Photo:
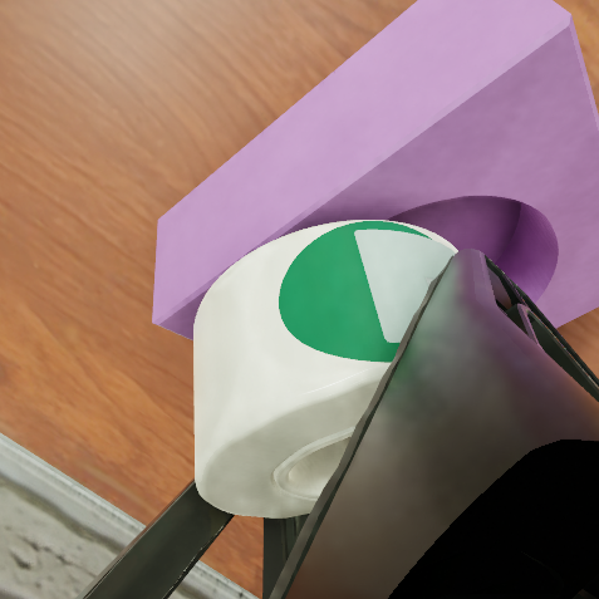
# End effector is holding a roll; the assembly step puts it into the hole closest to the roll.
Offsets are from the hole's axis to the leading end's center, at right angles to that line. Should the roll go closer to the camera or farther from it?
Farther
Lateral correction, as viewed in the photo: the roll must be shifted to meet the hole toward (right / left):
Right
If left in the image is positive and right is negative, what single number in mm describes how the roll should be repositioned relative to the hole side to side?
-19.0 mm
